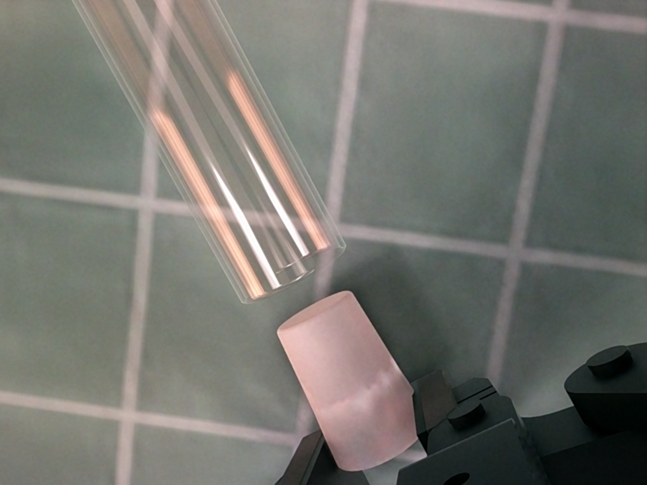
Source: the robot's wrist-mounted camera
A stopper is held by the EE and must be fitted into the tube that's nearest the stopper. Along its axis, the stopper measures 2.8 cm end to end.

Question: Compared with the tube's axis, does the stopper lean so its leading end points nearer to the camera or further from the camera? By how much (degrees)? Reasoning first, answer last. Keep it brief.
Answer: Leading end at (313, 309)
20 mm back along its center line: (363, 402)
If it were straight, that would be at (362, 400)
The difference has a component of 2.8 px nearer to the camera
At about 2.02 px/mm, that's 2.8 / 2.02 = 1.4 mm
Its tail end leans asin(1.4 / 20) = 4° that way, so its leading end points further from the camera
=> further, 4 deg
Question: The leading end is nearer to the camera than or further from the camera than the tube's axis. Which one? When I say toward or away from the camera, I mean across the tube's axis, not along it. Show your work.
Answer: Leading end at (313, 309), tube at (294, 273)
Gap along the axis ≈ 9.1 mm
Pushed straight in, it lands at (289, 267)
Its miss has a component of 8.2 px further from the camera
Scale that way ≈ 0.79 px/mm
Offset = 8.2 / 0.79 = 10.4 mm
=> further
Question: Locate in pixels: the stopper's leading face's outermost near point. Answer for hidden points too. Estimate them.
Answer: (316, 315)
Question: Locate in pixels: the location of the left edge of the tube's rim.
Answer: (246, 300)
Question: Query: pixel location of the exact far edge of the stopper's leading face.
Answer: (310, 304)
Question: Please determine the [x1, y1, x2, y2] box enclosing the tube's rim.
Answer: [246, 247, 342, 301]
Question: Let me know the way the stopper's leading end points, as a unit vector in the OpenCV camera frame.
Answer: [-0.47, -0.88, -0.05]
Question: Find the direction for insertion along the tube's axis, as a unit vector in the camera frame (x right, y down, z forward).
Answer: [-0.47, -0.87, -0.12]
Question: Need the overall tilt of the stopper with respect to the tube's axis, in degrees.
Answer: 4 deg
